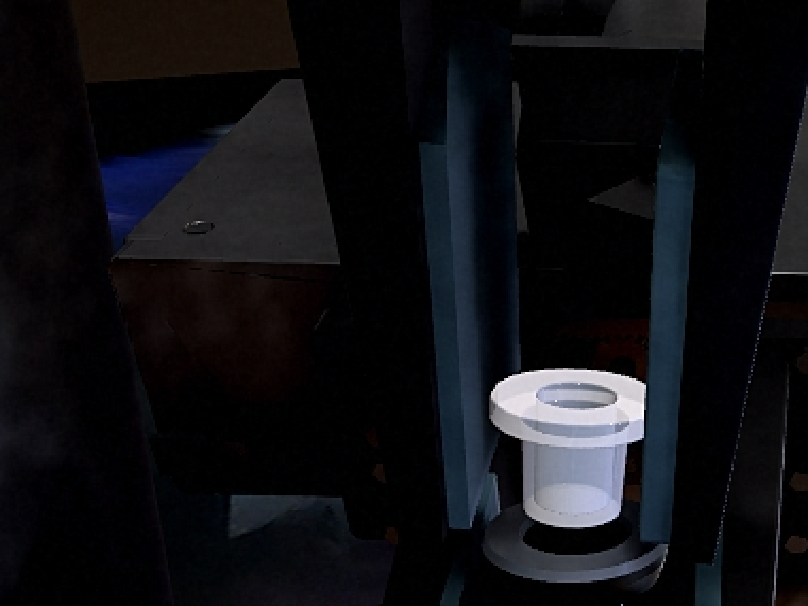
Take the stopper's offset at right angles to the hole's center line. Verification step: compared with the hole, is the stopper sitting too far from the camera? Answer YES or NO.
YES

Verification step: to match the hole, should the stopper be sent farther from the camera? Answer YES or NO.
NO

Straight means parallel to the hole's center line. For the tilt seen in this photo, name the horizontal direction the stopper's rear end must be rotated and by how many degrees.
Left, 3°

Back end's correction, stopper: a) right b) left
b
